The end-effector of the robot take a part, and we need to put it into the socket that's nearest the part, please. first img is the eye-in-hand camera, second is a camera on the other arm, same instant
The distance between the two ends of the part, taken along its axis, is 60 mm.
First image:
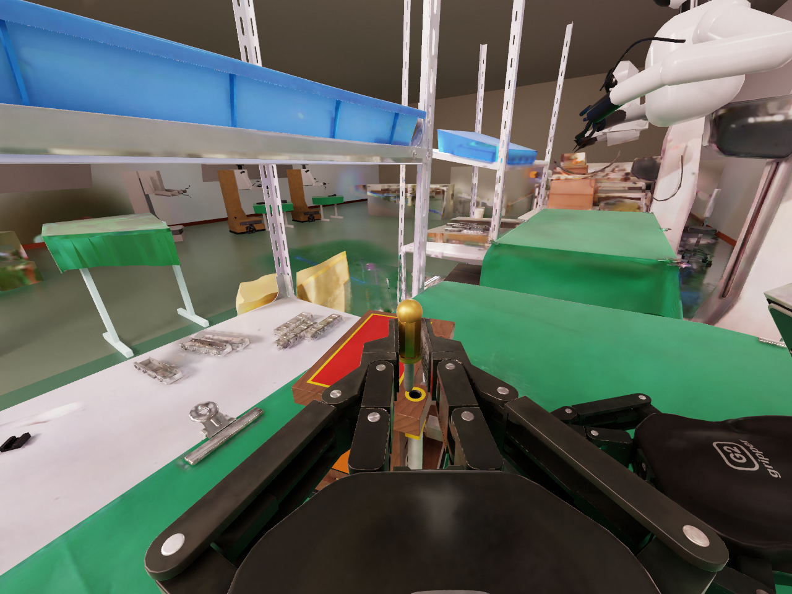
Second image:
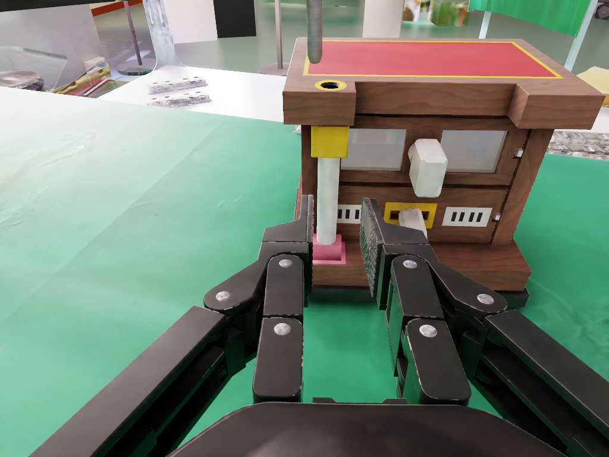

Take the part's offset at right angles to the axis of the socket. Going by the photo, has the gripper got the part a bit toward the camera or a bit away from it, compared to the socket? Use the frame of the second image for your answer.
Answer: A bit away from the camera, 2.4 mm.
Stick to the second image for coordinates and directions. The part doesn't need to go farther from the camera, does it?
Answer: No, it doesn't.
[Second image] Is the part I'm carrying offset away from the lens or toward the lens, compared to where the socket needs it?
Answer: It's offset away from the lens.
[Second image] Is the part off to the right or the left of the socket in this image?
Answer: The left
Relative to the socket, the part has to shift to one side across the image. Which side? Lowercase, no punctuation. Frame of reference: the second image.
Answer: right
